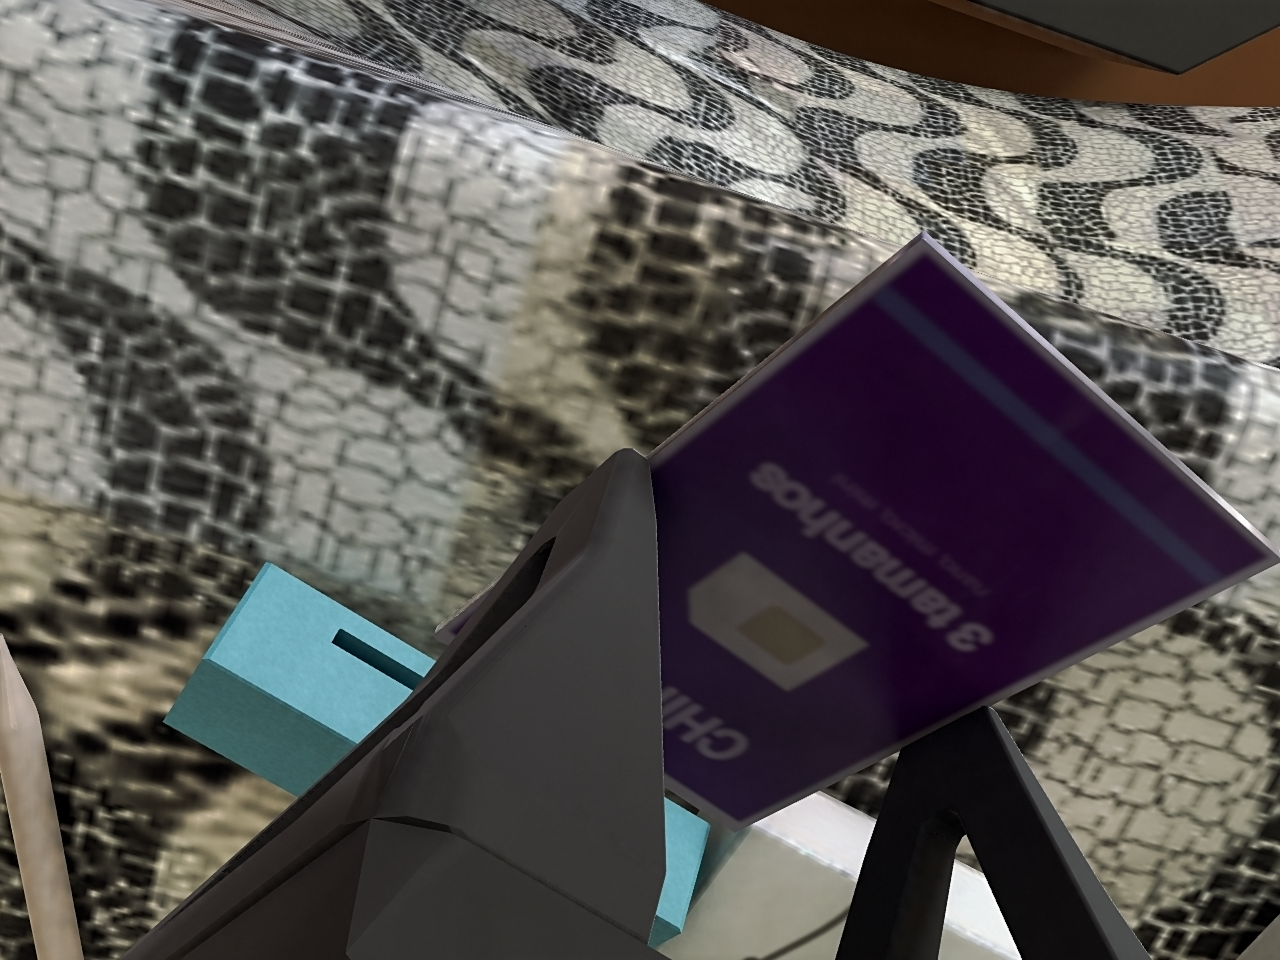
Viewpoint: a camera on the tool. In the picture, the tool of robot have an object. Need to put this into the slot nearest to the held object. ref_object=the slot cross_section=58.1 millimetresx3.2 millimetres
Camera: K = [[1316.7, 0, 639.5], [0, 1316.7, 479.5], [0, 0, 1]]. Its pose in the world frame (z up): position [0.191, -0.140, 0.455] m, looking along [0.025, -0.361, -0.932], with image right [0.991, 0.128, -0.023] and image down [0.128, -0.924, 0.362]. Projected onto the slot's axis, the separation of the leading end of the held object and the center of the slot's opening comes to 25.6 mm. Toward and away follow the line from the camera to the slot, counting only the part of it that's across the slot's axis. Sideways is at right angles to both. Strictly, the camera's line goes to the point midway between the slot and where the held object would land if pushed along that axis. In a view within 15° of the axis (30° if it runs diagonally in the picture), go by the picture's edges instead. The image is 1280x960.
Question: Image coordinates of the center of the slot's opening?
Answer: (490, 726)
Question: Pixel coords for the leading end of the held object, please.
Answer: (591, 733)
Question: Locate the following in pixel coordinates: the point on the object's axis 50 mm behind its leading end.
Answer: (832, 582)
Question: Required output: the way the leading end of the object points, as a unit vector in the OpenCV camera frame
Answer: [-0.61, 0.49, 0.62]
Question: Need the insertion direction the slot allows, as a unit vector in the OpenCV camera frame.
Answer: [-0.50, 0.52, 0.70]
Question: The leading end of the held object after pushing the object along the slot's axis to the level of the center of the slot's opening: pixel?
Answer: (516, 794)
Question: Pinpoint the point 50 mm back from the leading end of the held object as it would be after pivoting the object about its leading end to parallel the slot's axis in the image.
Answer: (788, 574)
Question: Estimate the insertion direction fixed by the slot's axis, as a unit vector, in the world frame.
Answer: [-0.41, -0.79, -0.45]
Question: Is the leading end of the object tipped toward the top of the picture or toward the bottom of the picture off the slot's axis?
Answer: Up
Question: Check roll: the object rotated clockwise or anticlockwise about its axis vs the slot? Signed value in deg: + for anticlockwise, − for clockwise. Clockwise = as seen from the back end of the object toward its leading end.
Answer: 3
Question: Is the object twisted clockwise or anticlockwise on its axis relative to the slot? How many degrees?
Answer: Anticlockwise, 3 degrees
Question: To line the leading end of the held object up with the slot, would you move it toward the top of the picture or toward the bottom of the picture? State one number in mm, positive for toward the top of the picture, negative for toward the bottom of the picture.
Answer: 11
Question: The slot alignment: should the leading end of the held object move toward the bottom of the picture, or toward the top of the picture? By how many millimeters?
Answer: Up, 11 mm
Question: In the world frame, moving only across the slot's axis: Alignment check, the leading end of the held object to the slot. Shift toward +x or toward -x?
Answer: -x
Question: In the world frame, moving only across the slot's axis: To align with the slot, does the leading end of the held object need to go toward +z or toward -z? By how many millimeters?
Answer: -z, 8 mm
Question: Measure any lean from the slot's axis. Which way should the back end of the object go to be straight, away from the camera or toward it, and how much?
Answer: Toward the camera, 7 degrees.
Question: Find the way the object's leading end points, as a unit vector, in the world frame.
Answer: [-0.53, -0.76, -0.38]
